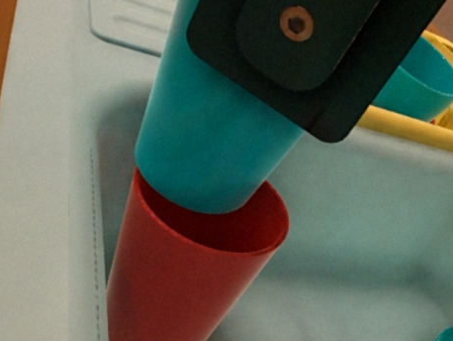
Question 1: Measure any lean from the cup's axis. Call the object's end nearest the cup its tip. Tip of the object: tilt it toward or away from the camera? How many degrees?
Toward, 4°
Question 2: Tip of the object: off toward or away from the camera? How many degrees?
Away, 4°
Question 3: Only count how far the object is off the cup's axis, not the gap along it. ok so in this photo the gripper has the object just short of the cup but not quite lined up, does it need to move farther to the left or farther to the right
farther to the right
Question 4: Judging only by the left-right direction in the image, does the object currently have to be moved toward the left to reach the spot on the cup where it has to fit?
No
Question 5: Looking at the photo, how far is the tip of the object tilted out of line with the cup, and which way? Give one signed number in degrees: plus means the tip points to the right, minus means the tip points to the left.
-3°
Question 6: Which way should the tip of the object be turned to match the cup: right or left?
Right
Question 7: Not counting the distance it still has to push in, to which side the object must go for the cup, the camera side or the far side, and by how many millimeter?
To the camera side, 2.4 mm.
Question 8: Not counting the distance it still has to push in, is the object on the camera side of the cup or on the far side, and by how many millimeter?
On the far side, 2.4 mm.
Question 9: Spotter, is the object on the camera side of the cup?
No
